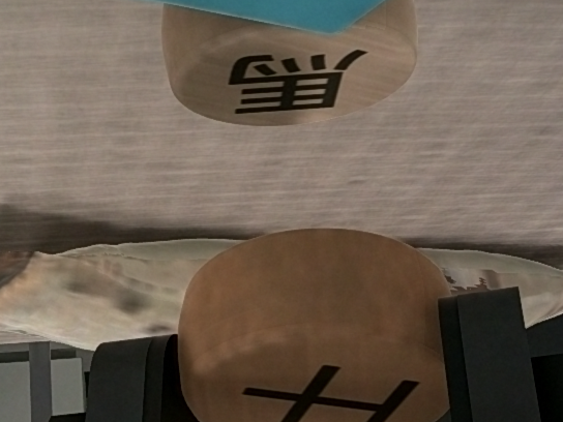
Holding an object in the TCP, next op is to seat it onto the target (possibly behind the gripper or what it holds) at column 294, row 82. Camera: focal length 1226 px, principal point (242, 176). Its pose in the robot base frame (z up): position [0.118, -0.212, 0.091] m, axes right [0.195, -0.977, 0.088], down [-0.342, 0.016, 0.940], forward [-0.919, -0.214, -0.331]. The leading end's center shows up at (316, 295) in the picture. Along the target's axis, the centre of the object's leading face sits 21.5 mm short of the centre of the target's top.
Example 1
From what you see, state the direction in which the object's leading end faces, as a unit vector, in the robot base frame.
[-0.26, -0.14, -0.96]
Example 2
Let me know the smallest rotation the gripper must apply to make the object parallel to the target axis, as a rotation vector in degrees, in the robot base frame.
[8, -15, 0]
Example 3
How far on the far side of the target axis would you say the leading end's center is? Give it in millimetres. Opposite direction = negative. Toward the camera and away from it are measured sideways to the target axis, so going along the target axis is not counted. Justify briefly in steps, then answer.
Leading end at (316, 295), target at (294, 82)
Gap along the axis ≈ 21.5 mm
Pushed straight on, it lands at (292, 82)
Its miss has a component of 0.4 px to the near side
Scale that way ≈ 4.07 px/mm
Offset = 0.4 / 4.07 = 0.1 mm
=> -0.1
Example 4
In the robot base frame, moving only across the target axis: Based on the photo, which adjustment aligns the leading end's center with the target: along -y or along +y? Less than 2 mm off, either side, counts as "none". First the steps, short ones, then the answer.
Move right ≈ 0.2 mm, along [0.28, -0.96, 0.00]
Move to the far side ≈ 0.1 mm, along [-0.96, -0.28, 0.00]
y: 0.2 × -0.96 + 0.1 × -0.28 = -0.2 mm
=> none
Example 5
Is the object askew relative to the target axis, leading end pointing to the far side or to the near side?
Far side
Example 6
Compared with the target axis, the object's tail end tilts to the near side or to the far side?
Near side
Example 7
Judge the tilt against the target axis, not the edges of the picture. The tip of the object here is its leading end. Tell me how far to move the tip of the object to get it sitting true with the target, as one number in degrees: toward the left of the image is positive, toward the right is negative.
3°
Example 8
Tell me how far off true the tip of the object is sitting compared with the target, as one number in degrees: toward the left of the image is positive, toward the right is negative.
-3°
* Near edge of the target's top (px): (288, 27)
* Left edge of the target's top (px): (170, 97)
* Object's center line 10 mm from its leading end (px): (320, 395)
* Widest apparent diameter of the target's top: 249 px
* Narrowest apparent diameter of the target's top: 100 px
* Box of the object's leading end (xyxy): [183, 222, 449, 357]
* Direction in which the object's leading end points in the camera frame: [0.00, -0.81, 0.59]
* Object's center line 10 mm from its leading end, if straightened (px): (328, 404)
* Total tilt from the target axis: 17°
